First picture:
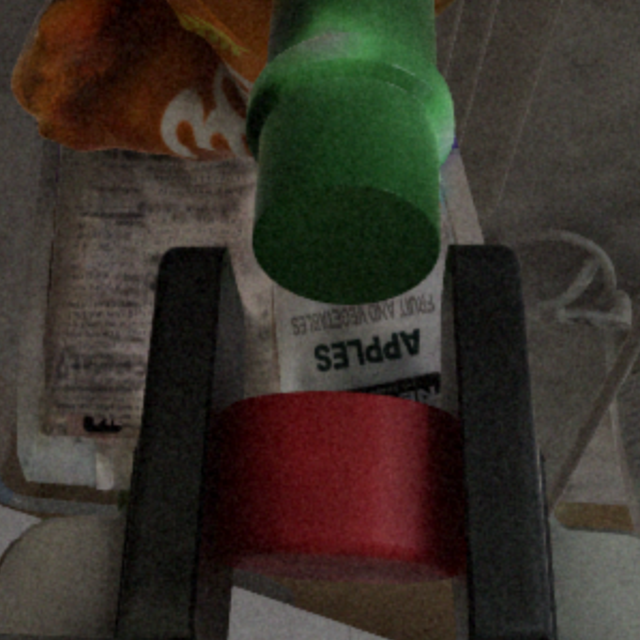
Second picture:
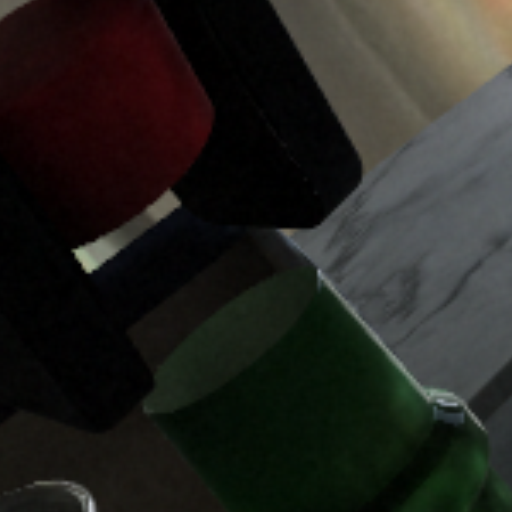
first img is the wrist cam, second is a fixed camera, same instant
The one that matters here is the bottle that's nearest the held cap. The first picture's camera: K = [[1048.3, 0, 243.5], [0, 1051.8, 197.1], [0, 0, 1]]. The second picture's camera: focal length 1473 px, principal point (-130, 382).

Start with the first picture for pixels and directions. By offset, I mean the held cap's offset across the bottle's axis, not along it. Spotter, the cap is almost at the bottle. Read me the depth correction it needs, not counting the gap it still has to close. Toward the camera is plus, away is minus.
+2 mm
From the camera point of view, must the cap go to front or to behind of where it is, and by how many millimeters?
To front, 2 mm
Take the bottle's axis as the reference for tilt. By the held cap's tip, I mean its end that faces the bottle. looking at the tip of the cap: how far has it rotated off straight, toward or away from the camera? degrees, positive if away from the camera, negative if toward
-17°
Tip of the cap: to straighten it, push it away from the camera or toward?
Away
